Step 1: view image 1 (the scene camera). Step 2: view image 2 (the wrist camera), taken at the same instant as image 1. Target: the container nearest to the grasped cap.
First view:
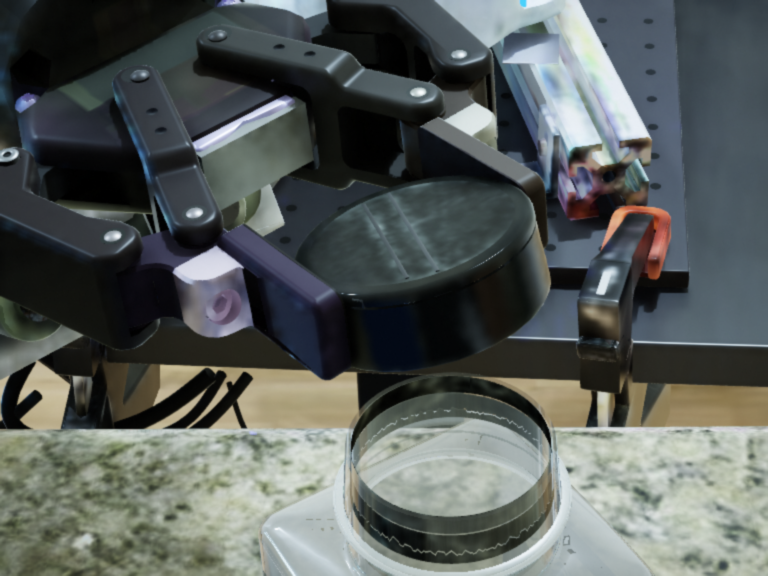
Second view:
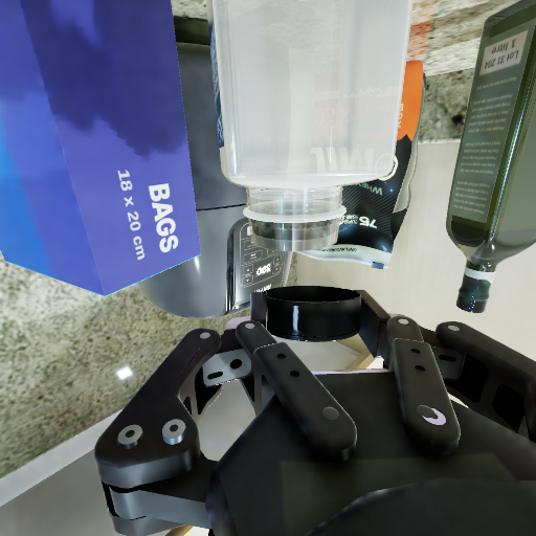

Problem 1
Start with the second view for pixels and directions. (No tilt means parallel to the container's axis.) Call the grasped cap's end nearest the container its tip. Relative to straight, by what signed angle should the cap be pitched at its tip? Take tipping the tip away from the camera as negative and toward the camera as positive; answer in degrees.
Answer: +17°

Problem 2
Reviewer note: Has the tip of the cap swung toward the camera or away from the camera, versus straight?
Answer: The tip has swung 17° away from the camera.

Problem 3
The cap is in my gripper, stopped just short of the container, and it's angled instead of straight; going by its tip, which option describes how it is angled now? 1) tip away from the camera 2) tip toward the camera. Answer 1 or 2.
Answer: 1

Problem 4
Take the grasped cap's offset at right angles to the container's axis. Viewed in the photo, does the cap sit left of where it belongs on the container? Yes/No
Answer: No

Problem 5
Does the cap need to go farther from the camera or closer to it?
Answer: Farther from the camera, by 12.6 mm.

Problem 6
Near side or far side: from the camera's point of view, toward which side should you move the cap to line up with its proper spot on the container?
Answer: Far side

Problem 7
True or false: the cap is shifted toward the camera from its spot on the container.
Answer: True
